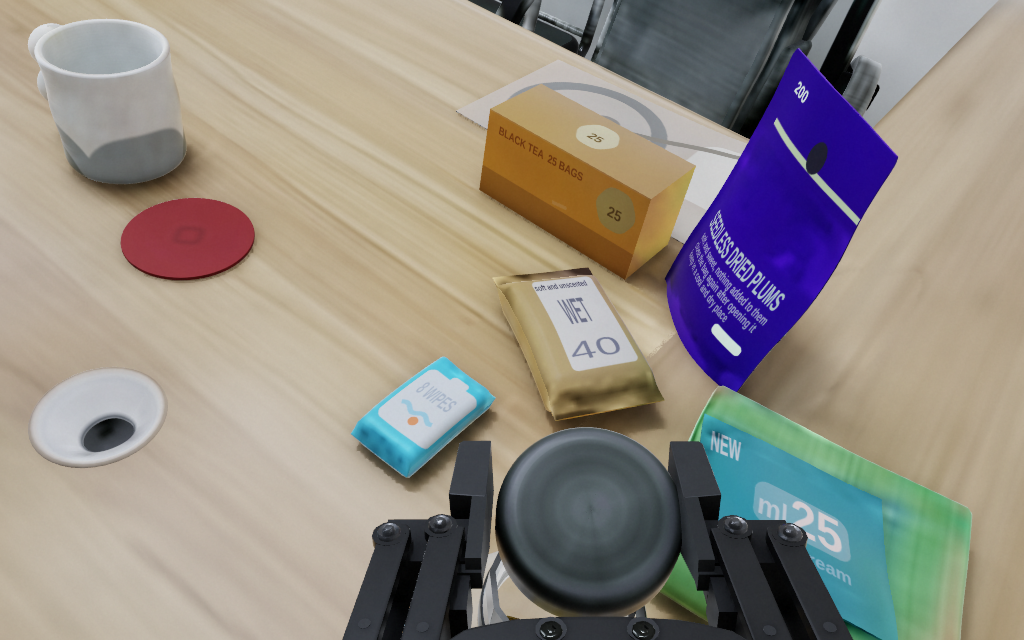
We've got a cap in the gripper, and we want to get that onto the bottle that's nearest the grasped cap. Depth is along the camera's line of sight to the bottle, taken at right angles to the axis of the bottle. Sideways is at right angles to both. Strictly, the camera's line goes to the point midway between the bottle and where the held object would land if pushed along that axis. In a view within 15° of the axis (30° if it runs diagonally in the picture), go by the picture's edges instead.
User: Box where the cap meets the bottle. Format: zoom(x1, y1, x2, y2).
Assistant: zoom(370, 310, 700, 640)
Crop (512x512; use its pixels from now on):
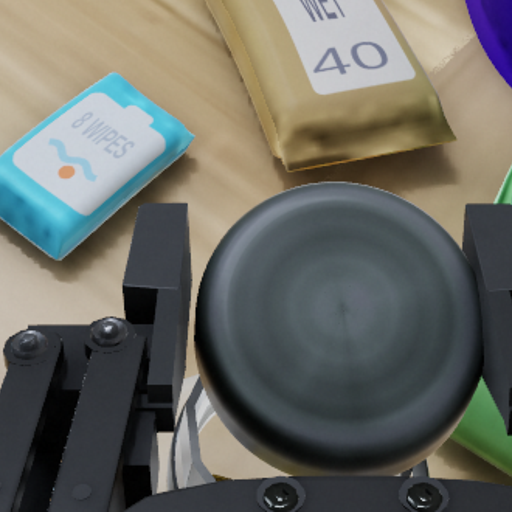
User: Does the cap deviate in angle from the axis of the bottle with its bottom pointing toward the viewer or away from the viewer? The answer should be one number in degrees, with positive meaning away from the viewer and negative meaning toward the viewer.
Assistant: 15
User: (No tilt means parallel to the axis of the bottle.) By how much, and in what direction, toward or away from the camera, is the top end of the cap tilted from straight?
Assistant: 15° toward the camera
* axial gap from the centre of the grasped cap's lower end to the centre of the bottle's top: 14.4 mm
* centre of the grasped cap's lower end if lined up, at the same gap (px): (320, 380)
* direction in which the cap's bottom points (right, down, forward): [0.00, 0.53, 0.84]
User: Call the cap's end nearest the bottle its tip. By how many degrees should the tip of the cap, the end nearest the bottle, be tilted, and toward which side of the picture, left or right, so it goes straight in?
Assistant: 2° to the left
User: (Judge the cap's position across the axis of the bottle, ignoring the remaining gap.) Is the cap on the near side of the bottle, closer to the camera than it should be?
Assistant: No
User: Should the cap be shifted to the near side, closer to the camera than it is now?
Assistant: Yes
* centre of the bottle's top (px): (302, 427)
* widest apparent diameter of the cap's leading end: 289 px
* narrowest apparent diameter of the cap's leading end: 274 px
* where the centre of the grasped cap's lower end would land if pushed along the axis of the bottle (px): (316, 386)
